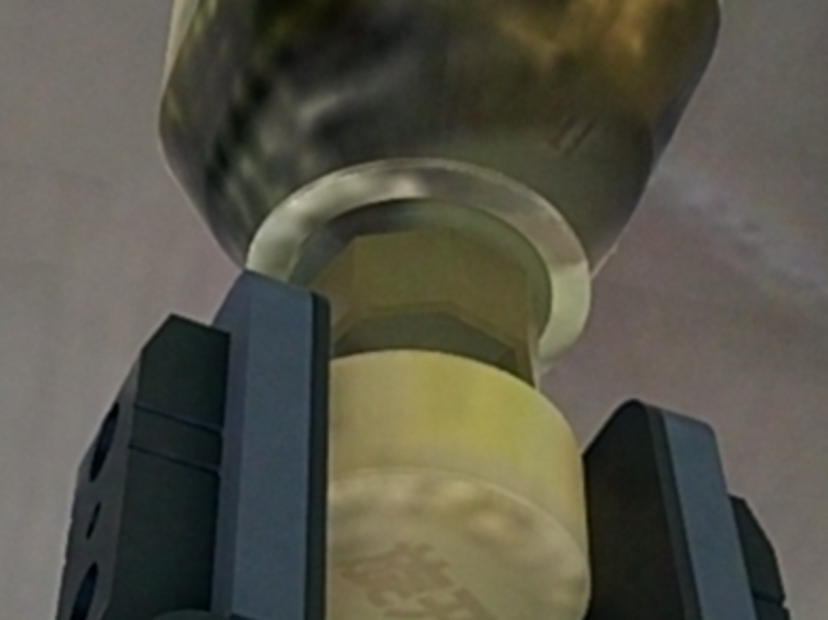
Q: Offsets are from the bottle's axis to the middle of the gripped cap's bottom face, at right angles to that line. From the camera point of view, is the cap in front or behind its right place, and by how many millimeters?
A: In front, 14.9 mm

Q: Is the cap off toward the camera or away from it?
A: toward

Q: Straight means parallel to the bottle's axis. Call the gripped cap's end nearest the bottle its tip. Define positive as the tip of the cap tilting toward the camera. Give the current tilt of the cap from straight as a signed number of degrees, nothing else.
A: 1.7

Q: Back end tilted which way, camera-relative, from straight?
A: Away from the camera.

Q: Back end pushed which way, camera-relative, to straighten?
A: Toward the camera.
